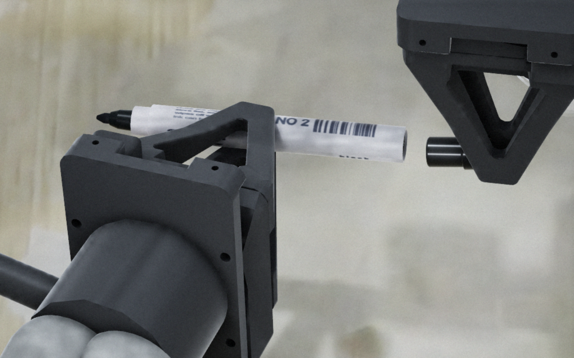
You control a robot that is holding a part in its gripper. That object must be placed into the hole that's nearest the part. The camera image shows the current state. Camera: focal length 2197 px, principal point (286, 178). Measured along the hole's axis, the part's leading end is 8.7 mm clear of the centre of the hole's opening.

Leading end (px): (428, 151)
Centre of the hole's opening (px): (405, 145)
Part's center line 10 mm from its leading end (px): (454, 151)
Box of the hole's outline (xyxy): [402, 129, 407, 160]
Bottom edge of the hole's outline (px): (403, 160)
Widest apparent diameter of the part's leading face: 31 px
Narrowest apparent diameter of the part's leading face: 5 px
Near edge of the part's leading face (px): (425, 151)
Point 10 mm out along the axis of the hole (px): (430, 147)
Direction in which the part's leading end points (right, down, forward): [-0.97, 0.00, 0.24]
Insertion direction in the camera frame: [-0.98, -0.09, 0.17]
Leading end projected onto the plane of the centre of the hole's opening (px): (405, 149)
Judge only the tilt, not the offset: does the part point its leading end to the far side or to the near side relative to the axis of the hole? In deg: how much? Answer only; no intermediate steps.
Far side, 4°
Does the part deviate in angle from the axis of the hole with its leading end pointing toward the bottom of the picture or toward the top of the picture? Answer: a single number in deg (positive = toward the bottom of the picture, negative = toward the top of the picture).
5
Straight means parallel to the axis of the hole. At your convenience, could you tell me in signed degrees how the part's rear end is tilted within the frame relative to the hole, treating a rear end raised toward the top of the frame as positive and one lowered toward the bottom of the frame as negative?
+5°
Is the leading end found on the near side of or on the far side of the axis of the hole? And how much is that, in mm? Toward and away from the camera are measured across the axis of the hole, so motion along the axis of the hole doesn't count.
Unclear from this view: somewhere between 4 mm to the near side and 10 mm to the far side. I'd look again from closer, or from another side.
